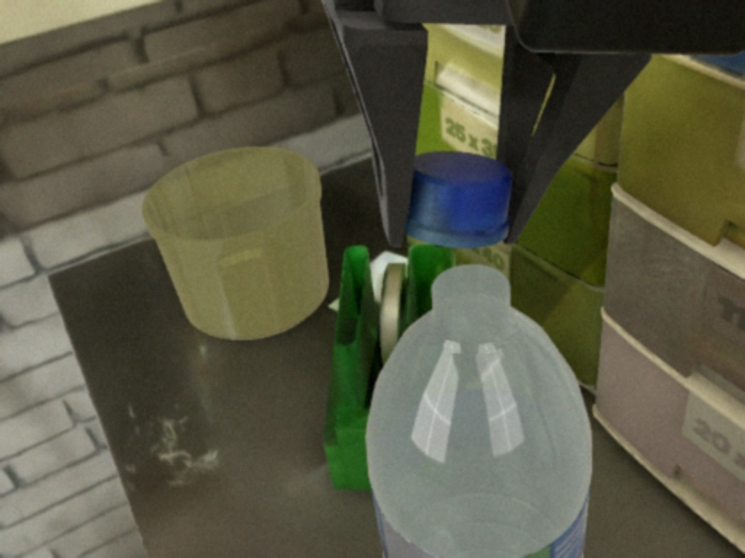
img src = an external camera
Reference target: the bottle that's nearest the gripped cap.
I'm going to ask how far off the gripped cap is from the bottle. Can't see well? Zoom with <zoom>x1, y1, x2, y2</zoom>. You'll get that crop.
<zoom>330, 140, 570, 380</zoom>
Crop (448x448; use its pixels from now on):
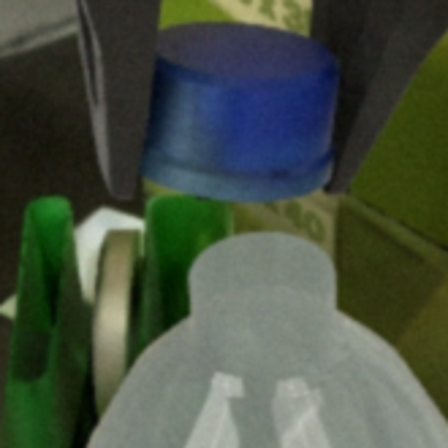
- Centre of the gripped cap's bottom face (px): (227, 160)
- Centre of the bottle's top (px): (261, 275)
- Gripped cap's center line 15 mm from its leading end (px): (237, 77)
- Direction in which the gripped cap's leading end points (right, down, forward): [-0.06, 0.90, 0.44]
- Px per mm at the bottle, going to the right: 5.7
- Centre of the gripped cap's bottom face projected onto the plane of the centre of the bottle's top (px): (233, 264)
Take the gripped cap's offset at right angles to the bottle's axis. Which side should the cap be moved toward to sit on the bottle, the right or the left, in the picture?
right
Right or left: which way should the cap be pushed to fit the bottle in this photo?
It should be pushed to the right.
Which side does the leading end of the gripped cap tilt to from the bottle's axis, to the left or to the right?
Left
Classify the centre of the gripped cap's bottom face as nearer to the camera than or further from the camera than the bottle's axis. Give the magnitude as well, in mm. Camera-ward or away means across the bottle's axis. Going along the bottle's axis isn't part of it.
4 mm further
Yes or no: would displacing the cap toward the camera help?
Yes
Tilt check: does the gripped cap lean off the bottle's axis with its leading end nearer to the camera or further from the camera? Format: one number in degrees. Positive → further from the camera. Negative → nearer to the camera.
-12.6
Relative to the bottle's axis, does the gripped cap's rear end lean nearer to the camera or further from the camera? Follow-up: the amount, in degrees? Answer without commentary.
12.6° further
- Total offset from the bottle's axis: 6 mm
